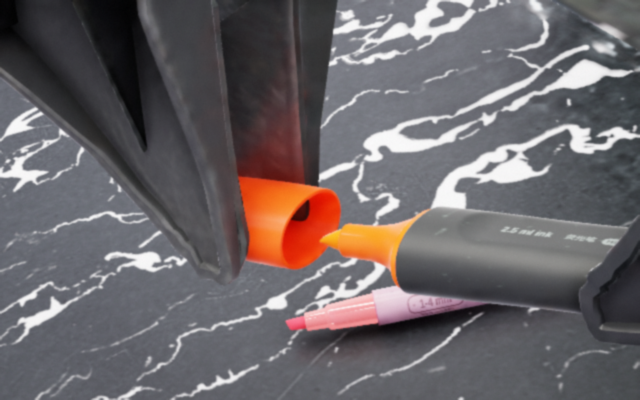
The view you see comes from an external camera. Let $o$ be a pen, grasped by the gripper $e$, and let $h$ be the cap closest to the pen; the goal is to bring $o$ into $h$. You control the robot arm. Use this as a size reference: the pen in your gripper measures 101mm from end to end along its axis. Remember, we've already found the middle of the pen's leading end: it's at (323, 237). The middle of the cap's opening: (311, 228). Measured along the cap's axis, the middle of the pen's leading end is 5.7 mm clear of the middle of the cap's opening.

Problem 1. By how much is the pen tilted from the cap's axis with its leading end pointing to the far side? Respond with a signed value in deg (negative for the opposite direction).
1
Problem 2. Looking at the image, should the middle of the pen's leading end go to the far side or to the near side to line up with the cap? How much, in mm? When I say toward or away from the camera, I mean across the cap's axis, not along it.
Far side, 3.3 mm
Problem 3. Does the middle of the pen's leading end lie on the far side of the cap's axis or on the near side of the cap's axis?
Near side
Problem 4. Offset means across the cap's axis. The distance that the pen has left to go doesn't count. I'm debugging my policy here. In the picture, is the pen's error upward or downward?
Downward
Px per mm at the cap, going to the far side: 2.2
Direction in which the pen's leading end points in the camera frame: [-0.84, -0.09, 0.54]
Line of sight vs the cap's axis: 58°
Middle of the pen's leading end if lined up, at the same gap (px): (331, 232)
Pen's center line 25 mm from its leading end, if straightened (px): (416, 254)
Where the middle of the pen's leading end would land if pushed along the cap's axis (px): (303, 234)
